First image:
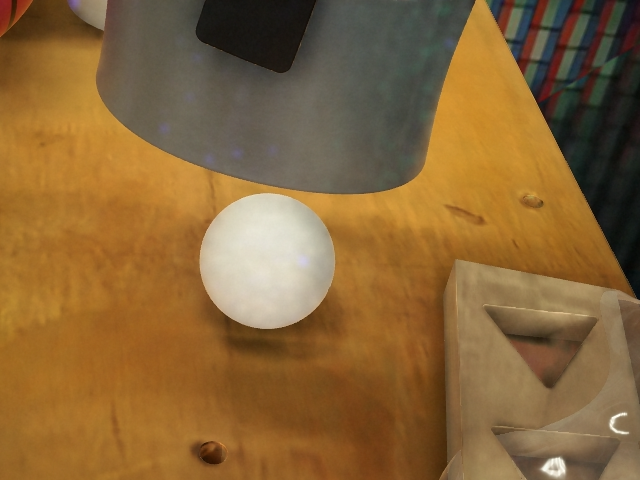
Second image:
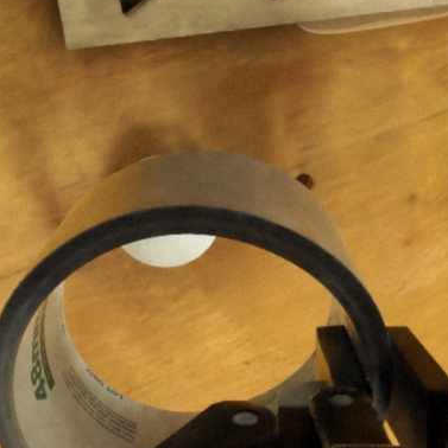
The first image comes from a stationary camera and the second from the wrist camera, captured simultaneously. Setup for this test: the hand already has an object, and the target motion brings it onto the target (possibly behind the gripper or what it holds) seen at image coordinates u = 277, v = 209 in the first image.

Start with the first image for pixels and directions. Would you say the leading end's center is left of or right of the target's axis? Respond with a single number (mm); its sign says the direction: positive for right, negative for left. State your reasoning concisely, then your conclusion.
Leading end at (264, 111), target at (277, 209)
Gap along the axis ≈ 32.1 mm
Pushed straight on, it lands at (247, 206)
Its miss has a component of 30.3 px left
Scale that way ≈ 3.54 px/mm
Offset = 30.3 / 3.54 = 8.6 mm
Answer: -8.6
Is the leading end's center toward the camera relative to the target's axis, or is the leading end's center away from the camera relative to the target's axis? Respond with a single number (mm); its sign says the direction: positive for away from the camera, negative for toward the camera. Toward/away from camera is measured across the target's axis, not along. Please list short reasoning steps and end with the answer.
The first image: leading end at (264, 111), target at (277, 209)
The second image: leading end at (195, 298), target at (173, 231)
Let g be the gap along the axis, d the offset away from the first image's camera, and s the offset to the right in the first image
s ≈ -8.6 mm
In the first image it looks 24.7 mm out along the axis: 0.79 g + 0.61 d + 0.01 s = 24.7
In the second image it looks -0.5 mm across the axis (right is positive): -0.98 d + 0.19 s = -0.5
Solving: g = 32.3 mm, d = -1.2 mm
Answer: -1.2
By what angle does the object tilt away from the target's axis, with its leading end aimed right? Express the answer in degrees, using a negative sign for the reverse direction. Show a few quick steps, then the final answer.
Leading end at (264, 111)
10 mm back along its center line: (272, 76)
If it were straight, that would be at (270, 79)
The difference has a component of 2.2 px right
At about 3.85 px/mm, that's 2.2 / 3.85 = 0.6 mm
Its back end leans asin(0.6 / 10) = 3° that way, so its leading end points left
Answer: -3
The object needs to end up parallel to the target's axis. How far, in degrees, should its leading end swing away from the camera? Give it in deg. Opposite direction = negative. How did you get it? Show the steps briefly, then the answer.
If it were straight, the object would be seen about 57° from end-on
It's seen about 69° from end-on
Its back end leans 69 - 57 = 12° away from the camera, so its leading end points toward the camera
Answer: +12
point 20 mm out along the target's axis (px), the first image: (289, 152)
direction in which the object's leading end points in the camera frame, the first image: [-0.25, 0.86, 0.44]
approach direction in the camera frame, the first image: [-0.18, 0.76, 0.62]
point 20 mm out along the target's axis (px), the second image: (182, 256)
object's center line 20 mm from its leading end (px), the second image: (192, 332)
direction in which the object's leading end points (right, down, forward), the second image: [-0.02, -0.34, 0.94]
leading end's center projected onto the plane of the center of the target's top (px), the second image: (179, 254)
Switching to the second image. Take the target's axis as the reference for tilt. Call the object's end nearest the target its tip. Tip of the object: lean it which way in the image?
Left
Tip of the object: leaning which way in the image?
Right
